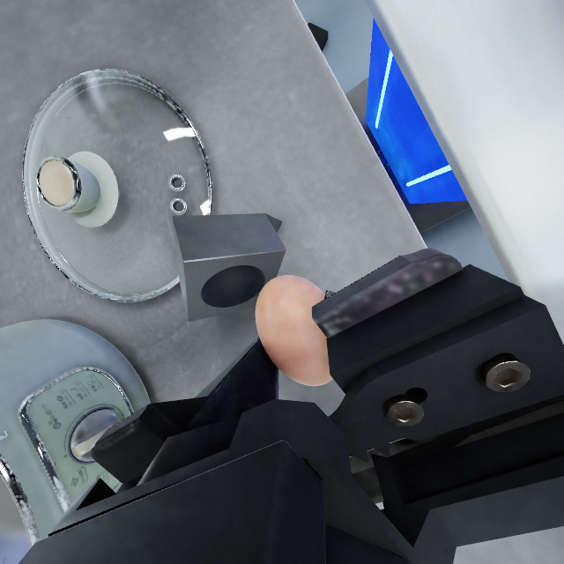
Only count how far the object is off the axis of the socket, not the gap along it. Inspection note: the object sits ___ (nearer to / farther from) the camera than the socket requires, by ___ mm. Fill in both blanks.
Nearer to, 18.1 mm
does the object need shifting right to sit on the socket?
no
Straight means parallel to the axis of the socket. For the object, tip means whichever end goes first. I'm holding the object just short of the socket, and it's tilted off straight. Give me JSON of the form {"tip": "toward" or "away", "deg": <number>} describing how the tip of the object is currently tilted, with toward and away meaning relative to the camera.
{"tip": "toward", "deg": 11}
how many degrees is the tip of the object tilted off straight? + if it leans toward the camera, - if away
+11°
